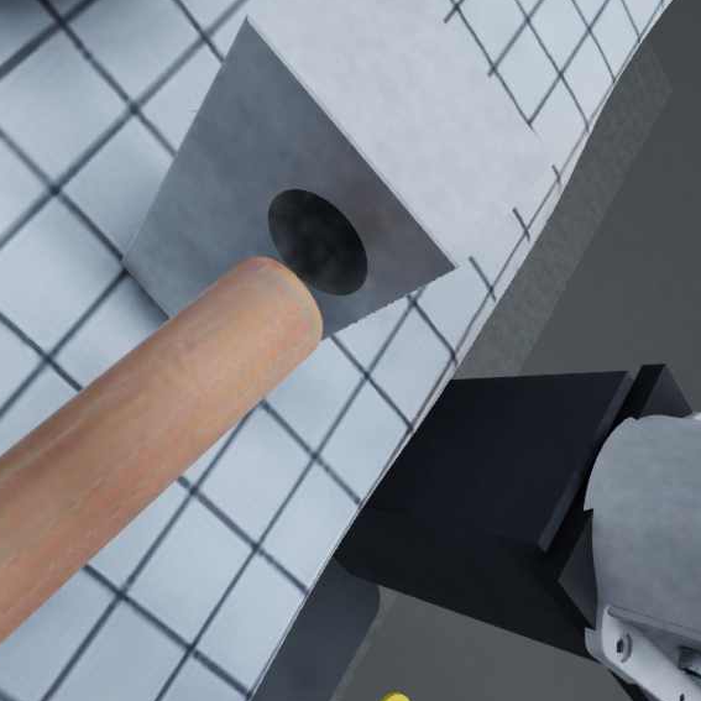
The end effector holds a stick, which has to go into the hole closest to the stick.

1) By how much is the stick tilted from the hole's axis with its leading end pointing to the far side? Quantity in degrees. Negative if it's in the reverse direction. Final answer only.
-2
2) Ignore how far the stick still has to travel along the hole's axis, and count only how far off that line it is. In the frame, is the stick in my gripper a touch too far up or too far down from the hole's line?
down
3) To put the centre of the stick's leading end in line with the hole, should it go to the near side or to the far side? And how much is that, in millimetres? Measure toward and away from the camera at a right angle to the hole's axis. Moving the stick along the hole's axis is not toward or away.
Near side, 2.4 mm
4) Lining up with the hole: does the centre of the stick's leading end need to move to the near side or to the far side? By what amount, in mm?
Near side, 2.4 mm
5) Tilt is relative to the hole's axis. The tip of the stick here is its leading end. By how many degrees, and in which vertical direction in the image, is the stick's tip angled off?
2° down
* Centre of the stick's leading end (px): (285, 298)
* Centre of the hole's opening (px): (315, 245)
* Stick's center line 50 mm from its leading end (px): (129, 434)
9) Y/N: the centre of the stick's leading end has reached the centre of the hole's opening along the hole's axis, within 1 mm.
No
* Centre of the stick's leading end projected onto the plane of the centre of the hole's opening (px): (323, 262)
